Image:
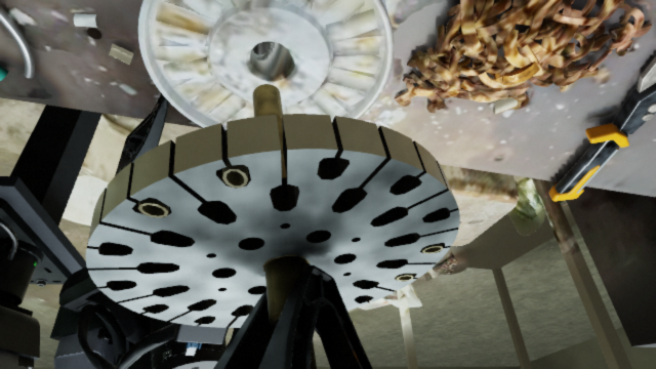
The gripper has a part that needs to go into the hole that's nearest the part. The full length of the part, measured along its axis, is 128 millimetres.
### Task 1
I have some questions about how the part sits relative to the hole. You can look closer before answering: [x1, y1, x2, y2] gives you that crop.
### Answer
[170, 0, 420, 250]
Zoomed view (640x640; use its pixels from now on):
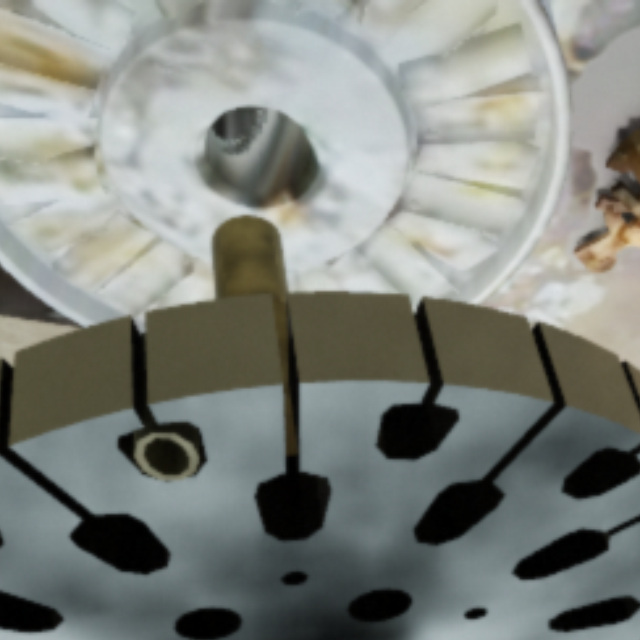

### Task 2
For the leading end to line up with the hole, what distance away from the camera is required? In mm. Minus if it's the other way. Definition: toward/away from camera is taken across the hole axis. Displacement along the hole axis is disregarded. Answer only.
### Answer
7.0

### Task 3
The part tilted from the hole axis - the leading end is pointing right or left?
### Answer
Left

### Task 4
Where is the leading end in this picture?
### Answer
(246, 241)

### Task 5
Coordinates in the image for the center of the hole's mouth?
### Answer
(256, 159)

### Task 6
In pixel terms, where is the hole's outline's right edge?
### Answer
(316, 165)

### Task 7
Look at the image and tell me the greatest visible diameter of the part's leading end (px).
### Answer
71 px

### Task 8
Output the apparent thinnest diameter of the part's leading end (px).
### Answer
54 px

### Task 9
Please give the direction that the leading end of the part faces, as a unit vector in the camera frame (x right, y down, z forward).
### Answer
[-0.16, -0.80, 0.58]

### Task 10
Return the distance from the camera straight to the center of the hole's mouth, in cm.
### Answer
23.9 cm

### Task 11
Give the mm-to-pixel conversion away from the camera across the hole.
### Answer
3.9

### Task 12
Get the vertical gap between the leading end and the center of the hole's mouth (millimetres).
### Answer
33.4 mm

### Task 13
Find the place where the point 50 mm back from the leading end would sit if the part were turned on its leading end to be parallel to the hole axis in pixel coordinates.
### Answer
(232, 455)

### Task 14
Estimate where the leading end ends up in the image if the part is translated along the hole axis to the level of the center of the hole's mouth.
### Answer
(253, 130)
